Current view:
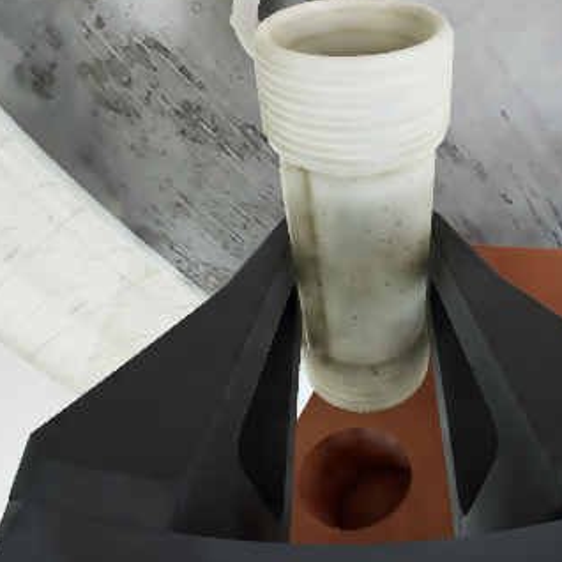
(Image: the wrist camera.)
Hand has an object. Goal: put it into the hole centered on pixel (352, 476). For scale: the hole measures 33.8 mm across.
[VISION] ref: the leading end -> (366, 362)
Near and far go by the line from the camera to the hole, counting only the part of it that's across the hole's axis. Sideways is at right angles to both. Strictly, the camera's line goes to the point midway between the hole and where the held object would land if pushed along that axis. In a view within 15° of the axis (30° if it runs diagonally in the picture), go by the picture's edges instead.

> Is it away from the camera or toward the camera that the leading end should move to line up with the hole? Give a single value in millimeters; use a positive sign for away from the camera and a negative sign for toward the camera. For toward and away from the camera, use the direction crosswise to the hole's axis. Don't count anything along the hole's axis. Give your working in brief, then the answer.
Leading end at (366, 362), hole at (352, 476)
Gap along the axis ≈ 33.4 mm
Pushed straight in, it lands at (398, 420)
Its miss has a component of 23.0 px away from the camera
Scale that way ≈ 2.89 px/mm
Offset = 23.0 / 2.89 = 8.0 mm
Answer: -8.0
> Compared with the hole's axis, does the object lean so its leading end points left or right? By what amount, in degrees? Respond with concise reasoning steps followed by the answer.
Leading end at (366, 362)
50 mm back along its center line: (360, 212)
If it were straight, that would be at (290, 219)
The difference has a component of 59.3 px right
At about 5.21 px/mm, that's 59.3 / 5.21 = 11.4 mm
Its back end leans asin(11.4 / 50) = 13° that way, so its leading end points left
Answer: 13 deg left
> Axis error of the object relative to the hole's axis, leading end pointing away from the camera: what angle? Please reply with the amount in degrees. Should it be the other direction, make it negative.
8
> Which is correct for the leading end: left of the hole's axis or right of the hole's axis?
right
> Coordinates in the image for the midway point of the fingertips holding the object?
(360, 235)
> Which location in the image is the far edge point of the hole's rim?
(326, 436)
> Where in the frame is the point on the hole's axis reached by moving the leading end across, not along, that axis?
(309, 428)
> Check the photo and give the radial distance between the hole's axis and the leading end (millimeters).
22.1
